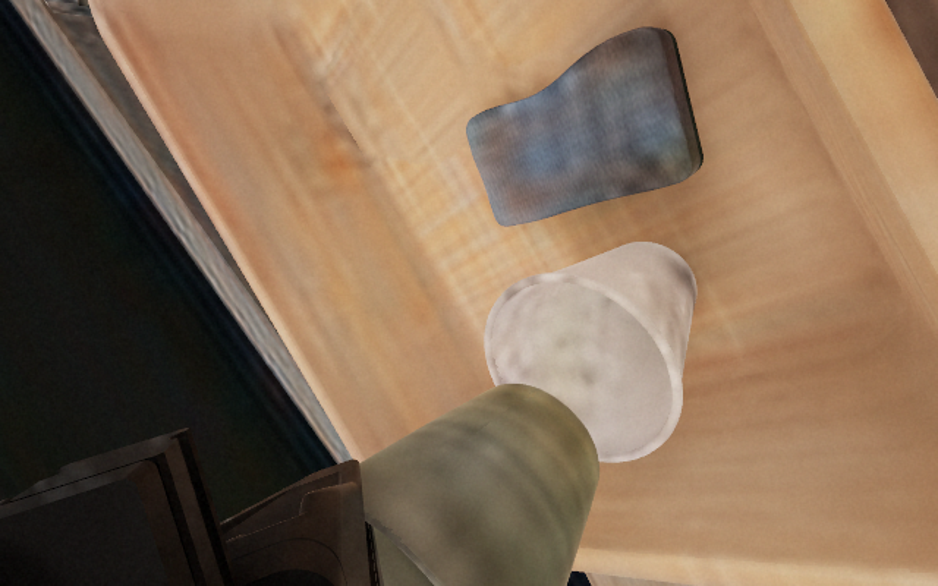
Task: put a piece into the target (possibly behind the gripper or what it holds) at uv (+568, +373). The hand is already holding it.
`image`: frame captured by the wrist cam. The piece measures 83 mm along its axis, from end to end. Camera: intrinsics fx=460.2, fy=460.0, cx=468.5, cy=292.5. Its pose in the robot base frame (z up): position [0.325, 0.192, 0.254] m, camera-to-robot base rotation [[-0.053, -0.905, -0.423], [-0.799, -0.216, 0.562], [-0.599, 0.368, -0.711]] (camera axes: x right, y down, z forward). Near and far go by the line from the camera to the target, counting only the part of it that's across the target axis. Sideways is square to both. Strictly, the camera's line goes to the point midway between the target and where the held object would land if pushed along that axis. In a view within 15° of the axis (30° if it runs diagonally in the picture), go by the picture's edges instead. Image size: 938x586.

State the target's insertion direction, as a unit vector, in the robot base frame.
[0.00, 0.00, -1.00]
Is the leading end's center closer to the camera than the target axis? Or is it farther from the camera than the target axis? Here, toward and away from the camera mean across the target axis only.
Farther
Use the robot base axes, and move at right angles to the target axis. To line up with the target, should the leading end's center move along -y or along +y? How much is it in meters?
0.000 m
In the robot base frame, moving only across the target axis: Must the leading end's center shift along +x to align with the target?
Yes
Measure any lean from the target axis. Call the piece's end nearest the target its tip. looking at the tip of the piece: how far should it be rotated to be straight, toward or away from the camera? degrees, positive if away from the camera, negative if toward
-3.4°
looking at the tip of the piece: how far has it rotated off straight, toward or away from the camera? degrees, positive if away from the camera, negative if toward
+3.4°
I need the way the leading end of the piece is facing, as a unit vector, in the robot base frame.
[-0.05, 0.03, -1.00]
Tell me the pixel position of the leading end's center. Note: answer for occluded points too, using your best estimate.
(535, 442)
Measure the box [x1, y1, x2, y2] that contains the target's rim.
[489, 282, 671, 457]
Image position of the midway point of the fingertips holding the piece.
(338, 484)
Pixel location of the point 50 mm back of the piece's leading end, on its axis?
(458, 534)
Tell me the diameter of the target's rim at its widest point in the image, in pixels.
204 px
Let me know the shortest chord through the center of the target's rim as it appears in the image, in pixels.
150 px
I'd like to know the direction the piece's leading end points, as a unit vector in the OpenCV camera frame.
[0.58, -0.33, 0.75]
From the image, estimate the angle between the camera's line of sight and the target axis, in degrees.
41.6 deg
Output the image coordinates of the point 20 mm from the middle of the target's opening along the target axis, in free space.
(545, 399)
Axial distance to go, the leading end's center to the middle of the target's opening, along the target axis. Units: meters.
0.027 m
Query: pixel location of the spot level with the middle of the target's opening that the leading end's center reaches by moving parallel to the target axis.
(566, 404)
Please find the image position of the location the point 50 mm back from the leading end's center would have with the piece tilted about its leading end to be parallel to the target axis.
(455, 538)
